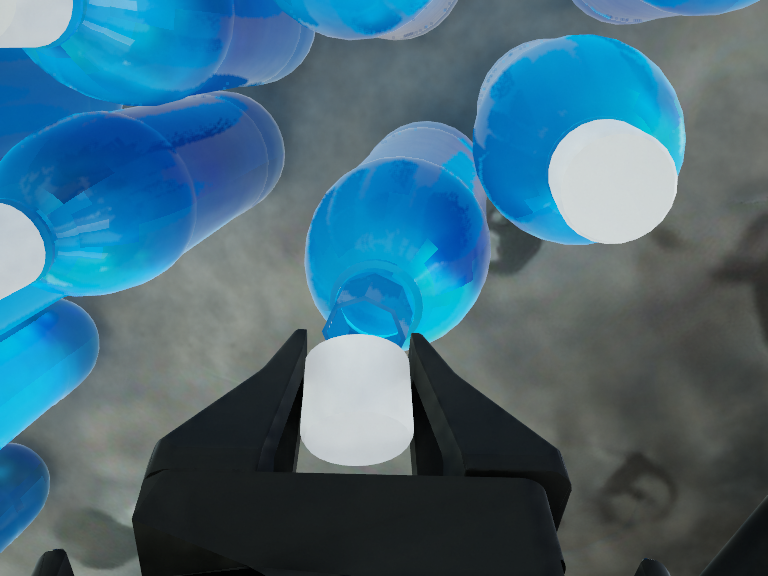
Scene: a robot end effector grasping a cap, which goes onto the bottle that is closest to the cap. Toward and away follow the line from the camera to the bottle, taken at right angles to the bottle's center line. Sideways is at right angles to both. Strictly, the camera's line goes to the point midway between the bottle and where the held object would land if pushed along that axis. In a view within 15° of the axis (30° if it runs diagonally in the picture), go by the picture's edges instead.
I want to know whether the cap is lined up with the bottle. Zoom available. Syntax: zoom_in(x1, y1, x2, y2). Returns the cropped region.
zoom_in(270, 290, 470, 490)
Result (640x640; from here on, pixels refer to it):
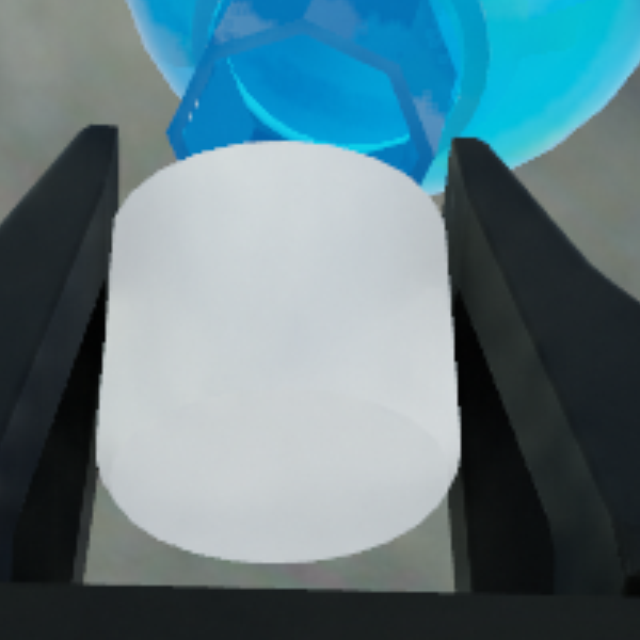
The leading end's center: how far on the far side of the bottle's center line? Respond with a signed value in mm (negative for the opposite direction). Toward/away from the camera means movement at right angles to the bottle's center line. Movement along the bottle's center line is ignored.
6.3
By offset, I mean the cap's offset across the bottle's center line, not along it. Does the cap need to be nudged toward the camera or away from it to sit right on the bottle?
Toward it
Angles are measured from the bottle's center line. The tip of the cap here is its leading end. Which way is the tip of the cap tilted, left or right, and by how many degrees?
Left, 17.7 degrees
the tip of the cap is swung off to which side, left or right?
left
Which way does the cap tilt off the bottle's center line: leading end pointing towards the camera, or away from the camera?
Towards
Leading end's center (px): (278, 247)
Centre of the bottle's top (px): (299, 145)
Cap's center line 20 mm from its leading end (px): (279, 438)
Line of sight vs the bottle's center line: 26.0°
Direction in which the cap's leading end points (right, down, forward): [-0.03, -0.73, 0.68]
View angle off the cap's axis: 53.8°
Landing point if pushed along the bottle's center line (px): (293, 207)
